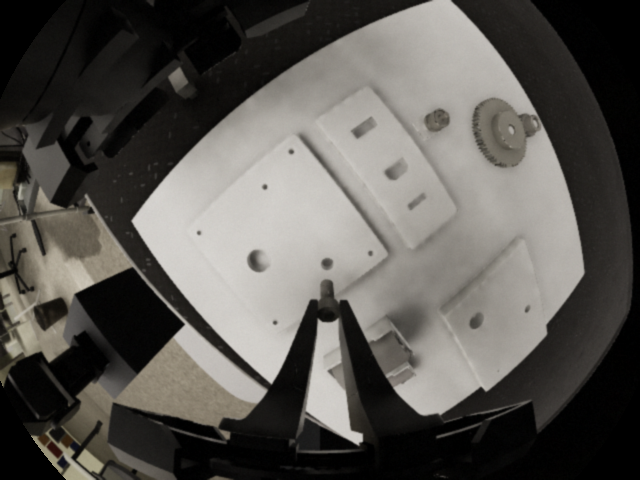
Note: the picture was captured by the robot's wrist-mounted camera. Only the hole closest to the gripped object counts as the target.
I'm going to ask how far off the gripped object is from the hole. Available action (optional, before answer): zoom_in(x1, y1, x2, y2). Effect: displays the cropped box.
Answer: zoom_in(270, 240, 370, 340)
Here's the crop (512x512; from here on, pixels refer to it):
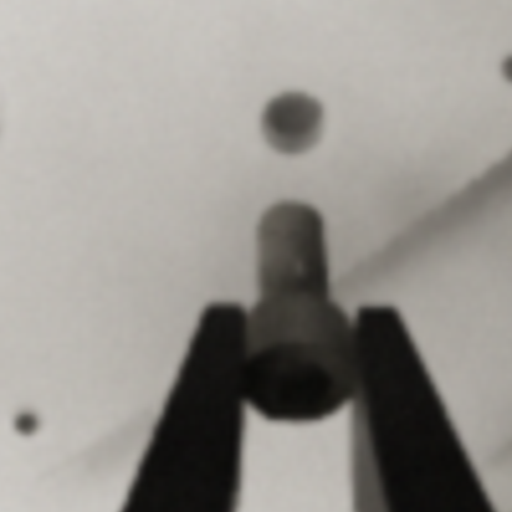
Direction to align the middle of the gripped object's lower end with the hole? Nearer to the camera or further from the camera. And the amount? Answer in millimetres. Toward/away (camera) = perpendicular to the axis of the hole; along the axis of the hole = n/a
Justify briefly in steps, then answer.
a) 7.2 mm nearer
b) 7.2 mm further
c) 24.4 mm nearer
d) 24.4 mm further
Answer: Leading end at [290, 224], hole at [294, 123]
Gap along the axis ≈ 20.1 mm
Pushed straight in, it lands at [286, 174]
Its miss has a component of 49.4 px further from the camera
Scale that way ≈ 6.83 px/mm
Offset = 49.4 / 6.83 = 7.2 mm
Answer: a
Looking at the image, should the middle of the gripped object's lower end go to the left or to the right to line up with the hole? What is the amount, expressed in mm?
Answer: right, 1.8 mm
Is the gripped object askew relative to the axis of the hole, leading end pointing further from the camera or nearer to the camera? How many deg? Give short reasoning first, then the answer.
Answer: Leading end at [290, 224]
20 mm back along its center line: [295, 332]
If it were straight, that would be at [295, 289]
The difference has a component of 45.8 px further from the camera
At about 8.13 px/mm, that's 45.8 / 8.13 = 5.6 mm
Its back end leans asin(5.6 / 20) = 16° that way, so its leading end points nearer to the camera
Answer: nearer, 16°
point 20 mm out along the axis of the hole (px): [299, 168]
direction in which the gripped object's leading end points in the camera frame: [-0.01, -0.45, 0.89]
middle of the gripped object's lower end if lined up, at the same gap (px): [299, 168]
